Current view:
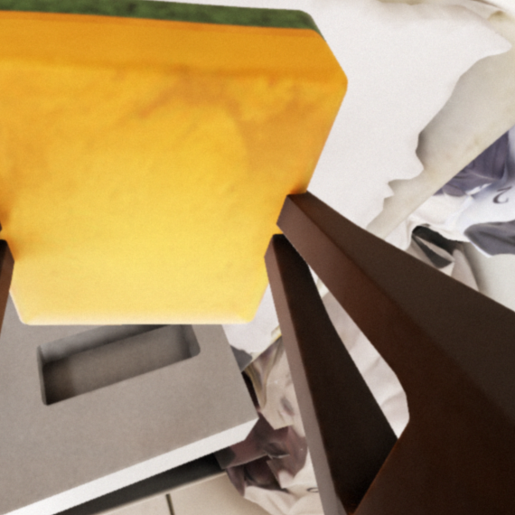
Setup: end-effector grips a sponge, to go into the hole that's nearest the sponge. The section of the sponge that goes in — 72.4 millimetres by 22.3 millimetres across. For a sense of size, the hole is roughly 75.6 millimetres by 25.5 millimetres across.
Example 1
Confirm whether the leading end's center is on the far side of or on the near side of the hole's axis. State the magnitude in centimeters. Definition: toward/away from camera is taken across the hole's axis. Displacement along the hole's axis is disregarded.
1.39 cm to the near side
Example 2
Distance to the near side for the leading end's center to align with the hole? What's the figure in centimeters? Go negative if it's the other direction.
-1.39
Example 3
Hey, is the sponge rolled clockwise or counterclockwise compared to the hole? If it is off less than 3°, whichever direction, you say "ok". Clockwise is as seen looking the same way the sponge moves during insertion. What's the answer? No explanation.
Clockwise
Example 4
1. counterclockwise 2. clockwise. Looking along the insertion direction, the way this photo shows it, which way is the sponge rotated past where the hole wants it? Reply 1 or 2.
2
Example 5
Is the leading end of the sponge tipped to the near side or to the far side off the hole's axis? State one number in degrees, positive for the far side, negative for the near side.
1
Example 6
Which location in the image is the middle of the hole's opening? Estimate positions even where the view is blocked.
(118, 350)
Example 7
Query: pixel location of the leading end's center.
(137, 291)
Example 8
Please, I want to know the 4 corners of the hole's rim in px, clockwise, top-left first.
(35, 346), (183, 301), (202, 354), (41, 407)
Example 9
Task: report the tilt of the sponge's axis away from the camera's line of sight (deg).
24
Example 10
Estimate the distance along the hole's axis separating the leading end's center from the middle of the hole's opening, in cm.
9.00
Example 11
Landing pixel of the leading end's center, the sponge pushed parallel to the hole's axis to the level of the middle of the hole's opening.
(134, 383)
